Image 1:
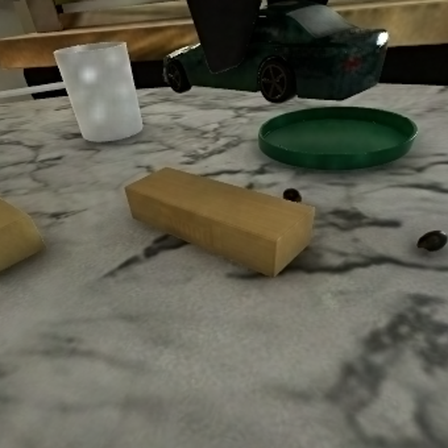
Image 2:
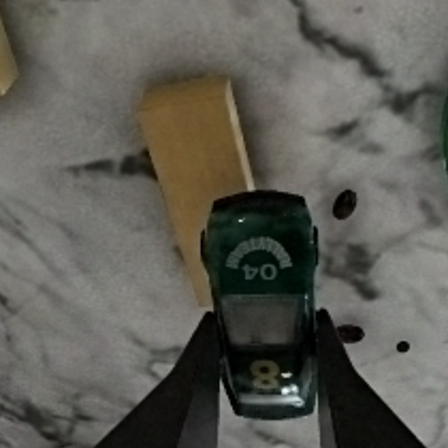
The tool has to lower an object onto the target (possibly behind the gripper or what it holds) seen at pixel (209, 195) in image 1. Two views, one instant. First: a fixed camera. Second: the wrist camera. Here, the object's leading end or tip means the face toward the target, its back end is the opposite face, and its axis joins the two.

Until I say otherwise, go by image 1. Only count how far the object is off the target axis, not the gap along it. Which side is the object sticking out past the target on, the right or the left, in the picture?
right
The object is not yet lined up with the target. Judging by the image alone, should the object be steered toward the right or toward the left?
Toward the left
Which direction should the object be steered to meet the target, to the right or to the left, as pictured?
It should be steered to the left.
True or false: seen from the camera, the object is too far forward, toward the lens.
False
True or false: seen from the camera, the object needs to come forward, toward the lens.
True
